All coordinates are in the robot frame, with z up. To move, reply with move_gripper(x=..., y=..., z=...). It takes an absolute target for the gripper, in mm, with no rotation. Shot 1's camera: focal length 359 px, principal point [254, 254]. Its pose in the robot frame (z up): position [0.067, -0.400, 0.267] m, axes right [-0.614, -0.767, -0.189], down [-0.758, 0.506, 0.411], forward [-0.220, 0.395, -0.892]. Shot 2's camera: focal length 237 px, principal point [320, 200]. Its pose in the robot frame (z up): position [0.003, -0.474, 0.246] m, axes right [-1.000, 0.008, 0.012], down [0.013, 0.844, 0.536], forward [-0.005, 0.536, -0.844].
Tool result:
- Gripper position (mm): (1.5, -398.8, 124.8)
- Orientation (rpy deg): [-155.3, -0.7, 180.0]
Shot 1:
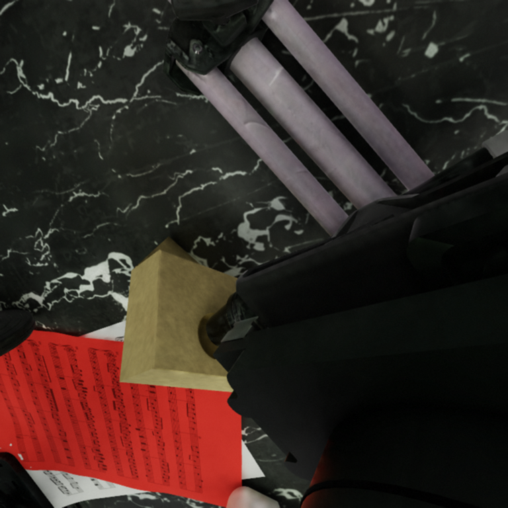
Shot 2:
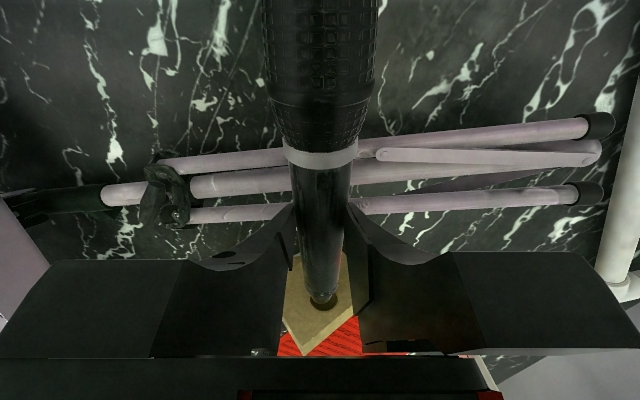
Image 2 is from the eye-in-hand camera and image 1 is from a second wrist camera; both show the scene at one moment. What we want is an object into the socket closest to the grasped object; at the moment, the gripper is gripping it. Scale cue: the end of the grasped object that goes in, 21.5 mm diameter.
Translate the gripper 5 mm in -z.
move_gripper(x=1.5, y=-398.8, z=119.8)
